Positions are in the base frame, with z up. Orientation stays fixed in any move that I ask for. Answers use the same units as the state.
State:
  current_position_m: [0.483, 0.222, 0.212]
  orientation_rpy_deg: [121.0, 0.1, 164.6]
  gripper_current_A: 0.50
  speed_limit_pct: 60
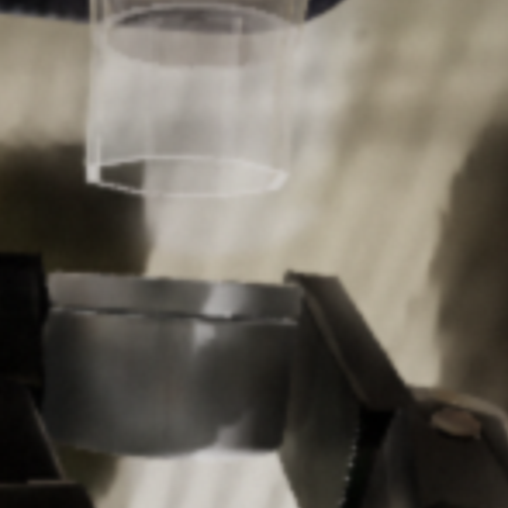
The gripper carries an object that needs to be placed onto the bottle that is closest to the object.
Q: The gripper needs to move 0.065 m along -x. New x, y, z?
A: [0.418, 0.222, 0.212]
